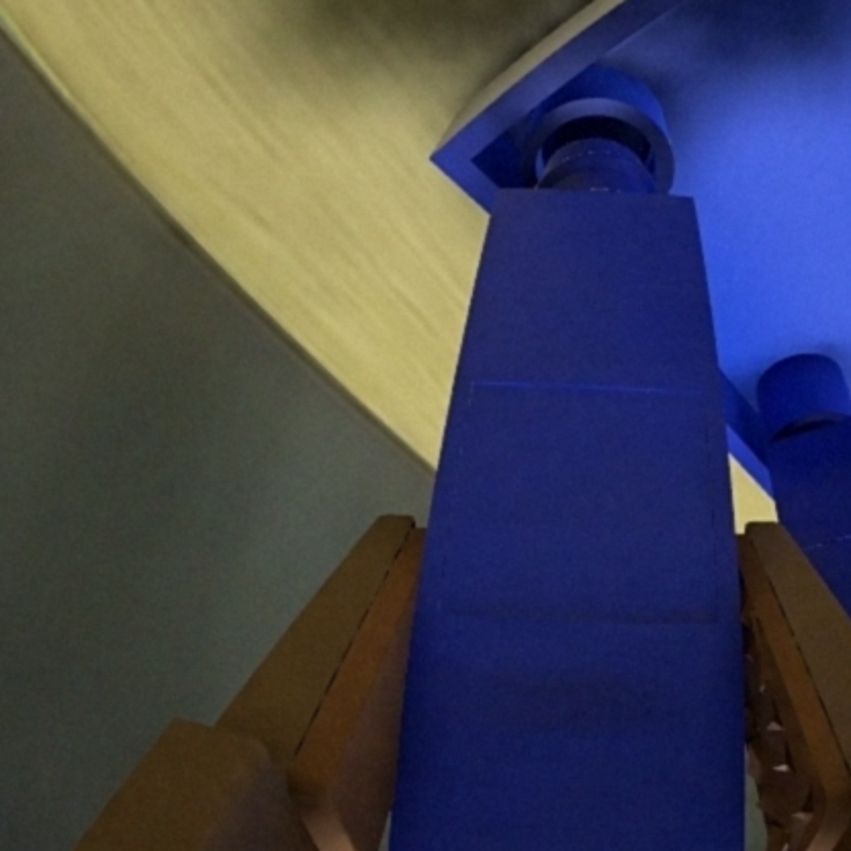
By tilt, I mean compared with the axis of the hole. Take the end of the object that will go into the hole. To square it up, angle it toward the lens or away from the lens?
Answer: Away from the lens
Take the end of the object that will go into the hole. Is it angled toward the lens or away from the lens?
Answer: Toward the lens
